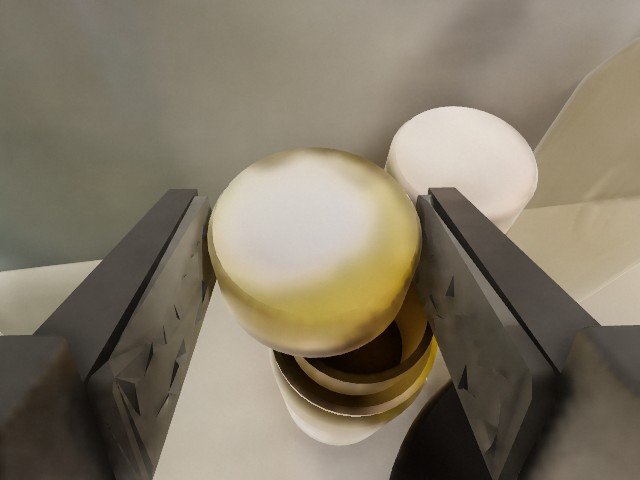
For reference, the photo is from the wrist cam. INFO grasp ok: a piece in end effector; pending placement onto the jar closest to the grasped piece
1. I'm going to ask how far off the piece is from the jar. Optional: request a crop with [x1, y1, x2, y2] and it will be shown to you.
[90, 110, 460, 480]
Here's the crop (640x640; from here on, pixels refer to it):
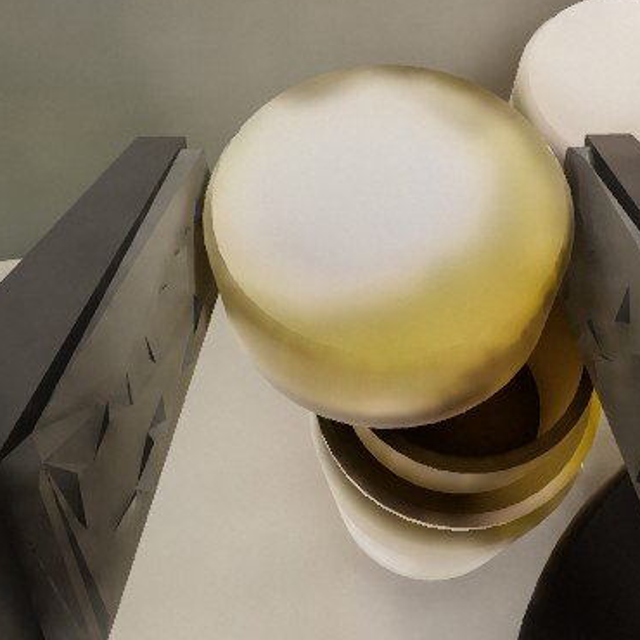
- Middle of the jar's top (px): [466, 336]
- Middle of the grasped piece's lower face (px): [387, 274]
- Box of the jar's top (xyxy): [335, 222, 599, 473]
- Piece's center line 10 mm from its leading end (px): [389, 219]
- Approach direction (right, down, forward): [-0.01, 0.49, 0.87]
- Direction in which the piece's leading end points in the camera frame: [-0.03, 0.55, 0.84]
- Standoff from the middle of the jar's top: 2.5 mm
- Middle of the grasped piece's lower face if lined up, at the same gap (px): [468, 326]
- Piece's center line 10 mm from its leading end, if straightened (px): [387, 225]
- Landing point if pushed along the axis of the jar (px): [387, 285]
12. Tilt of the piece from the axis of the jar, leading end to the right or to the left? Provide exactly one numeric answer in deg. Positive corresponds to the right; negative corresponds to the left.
0
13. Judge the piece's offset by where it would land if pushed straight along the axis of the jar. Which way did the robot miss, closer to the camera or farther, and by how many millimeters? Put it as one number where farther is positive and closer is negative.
+4.4 mm
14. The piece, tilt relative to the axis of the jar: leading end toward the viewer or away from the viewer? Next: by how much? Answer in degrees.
4° toward
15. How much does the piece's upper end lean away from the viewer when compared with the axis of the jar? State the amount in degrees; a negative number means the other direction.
+4
